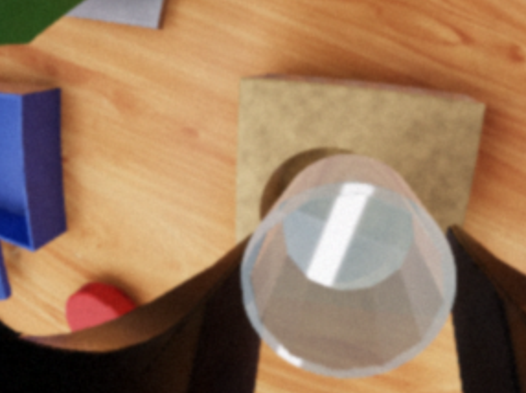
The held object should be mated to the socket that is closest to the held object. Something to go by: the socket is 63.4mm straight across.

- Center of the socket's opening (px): (330, 219)
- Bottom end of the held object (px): (348, 224)
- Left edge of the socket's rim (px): (261, 198)
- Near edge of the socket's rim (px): (350, 150)
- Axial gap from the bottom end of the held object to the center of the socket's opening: 5.0 mm
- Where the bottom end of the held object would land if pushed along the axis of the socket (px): (349, 220)
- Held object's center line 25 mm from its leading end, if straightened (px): (342, 250)
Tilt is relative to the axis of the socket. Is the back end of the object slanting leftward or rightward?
It slants rightward.
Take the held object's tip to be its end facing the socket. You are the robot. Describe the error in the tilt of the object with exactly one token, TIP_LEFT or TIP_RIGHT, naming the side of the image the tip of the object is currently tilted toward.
TIP_LEFT
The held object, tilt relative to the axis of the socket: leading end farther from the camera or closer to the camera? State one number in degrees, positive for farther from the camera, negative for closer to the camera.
8
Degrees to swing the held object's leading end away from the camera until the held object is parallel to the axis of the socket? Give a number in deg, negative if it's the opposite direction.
-8
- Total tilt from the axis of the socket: 8 degrees
